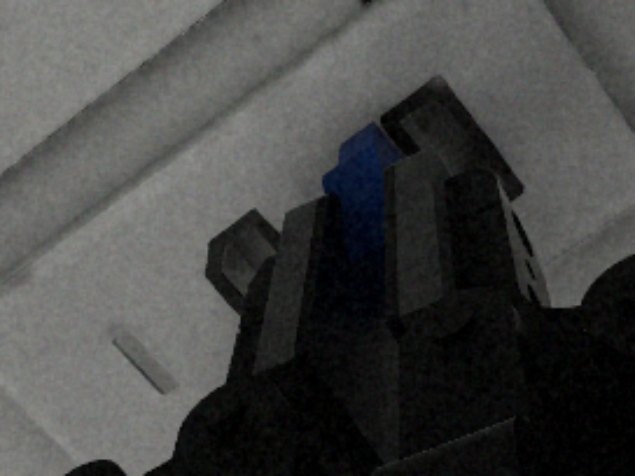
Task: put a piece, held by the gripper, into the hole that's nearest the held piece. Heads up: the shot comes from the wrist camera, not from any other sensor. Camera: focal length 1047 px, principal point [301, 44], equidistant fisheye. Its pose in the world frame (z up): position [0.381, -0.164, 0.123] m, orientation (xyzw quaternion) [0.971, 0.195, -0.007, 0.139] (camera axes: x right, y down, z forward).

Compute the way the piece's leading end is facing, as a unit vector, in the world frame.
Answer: [-0.04, 0.11, -0.99]
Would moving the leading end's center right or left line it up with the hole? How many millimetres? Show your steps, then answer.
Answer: Leading end at [394, 176], hole at [453, 155]
Gap along the axis ≈ 3.0 mm
Pushed straight in, it lands at [393, 168]
Its miss has a component of 61.2 px left
Scale that way ≈ 6.47 px/mm
Offset = 61.2 / 6.47 = 9.5 mm
So: 9.5 mm right
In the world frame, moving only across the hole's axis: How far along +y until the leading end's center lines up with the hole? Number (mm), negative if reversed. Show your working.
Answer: Move right ≈ 9.5 mm, along [0.86, 0.51, 0.00]
Move farther from the camera ≈ -0.9 mm, along [0.51, -0.86, 0.00]
y: 9.5 × 0.51 + -0.9 × -0.86 = 5.6 mm
So: 5.6
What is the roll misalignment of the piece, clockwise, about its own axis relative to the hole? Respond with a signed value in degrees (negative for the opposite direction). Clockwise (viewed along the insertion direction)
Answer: -1
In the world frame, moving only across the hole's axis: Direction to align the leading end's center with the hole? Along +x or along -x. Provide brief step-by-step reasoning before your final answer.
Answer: Move right ≈ 9.5 mm, along [0.86, 0.51, 0.00]
Move farther from the camera ≈ -0.9 mm, along [0.51, -0.86, 0.00]
x: 9.5 × 0.86 + -0.9 × 0.51 = 7.7 mm
So: +x
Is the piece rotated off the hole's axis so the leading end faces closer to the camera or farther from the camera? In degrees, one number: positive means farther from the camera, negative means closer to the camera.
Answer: -6
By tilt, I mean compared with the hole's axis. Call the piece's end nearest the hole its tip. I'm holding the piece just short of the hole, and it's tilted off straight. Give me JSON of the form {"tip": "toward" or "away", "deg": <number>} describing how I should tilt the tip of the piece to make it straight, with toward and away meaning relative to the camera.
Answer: {"tip": "away", "deg": 6}
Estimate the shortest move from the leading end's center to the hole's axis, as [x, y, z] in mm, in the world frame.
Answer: [7.7, 5.6, 0.0]
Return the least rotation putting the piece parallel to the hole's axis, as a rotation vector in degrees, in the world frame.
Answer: [-6, -2, 0]
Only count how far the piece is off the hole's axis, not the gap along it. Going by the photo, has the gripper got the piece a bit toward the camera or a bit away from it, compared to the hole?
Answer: A bit away from the camera, 0.9 mm.
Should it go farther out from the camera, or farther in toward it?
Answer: Farther in toward the camera, 0.9 mm.
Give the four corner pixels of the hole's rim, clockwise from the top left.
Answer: [397, 121], [437, 93], [509, 188], [469, 214]
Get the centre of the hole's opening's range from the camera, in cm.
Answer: 16.2 cm
